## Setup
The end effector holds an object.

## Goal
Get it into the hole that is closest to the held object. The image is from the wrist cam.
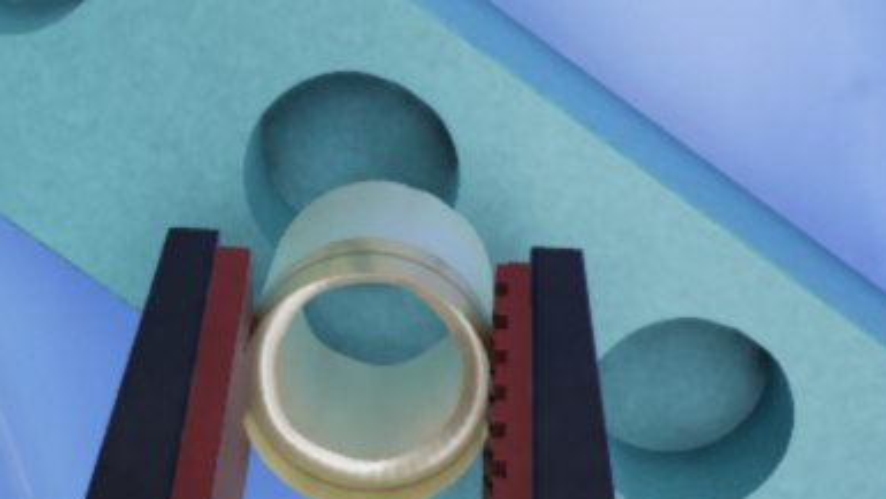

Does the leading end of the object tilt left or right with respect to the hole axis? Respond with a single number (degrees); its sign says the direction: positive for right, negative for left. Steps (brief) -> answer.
Leading end at (381, 285)
30 mm back along its center line: (365, 395)
If it were straight, that would be at (364, 391)
The difference has a component of 1.6 px right
At about 11.18 px/mm, that's 1.6 / 11.18 = 0.1 mm
Its rear end leans asin(0.1 / 30) = 0° that way
Final answer: 0
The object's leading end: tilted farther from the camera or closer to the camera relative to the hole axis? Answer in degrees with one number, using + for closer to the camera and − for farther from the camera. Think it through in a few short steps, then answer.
Leading end at (381, 285)
30 mm back along its center line: (365, 395)
If it were straight, that would be at (364, 391)
The difference has a component of 3.6 px farther from the camera
At about 10.41 px/mm, that's 3.6 / 10.41 = 0.3 mm
Its rear end leans asin(0.3 / 30) = 1° that way, so its leading end points closer to the camera
Final answer: 1
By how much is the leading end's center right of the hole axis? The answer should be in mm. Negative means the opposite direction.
5.5
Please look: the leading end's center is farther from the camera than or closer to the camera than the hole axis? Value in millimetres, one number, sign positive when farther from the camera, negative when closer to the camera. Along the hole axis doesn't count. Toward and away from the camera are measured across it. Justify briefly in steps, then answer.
Leading end at (381, 285), hole at (350, 177)
Gap along the axis ≈ 11.4 mm
Pushed straight in, it lands at (386, 253)
Its miss has a component of 67.9 px farther from the camera
Scale that way ≈ 8.66 px/mm
Offset = 67.9 / 8.66 = 7.8 mm
Final answer: 7.8
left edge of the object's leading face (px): (272, 264)
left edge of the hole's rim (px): (244, 156)
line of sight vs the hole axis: 15 deg
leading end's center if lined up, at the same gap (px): (343, 205)
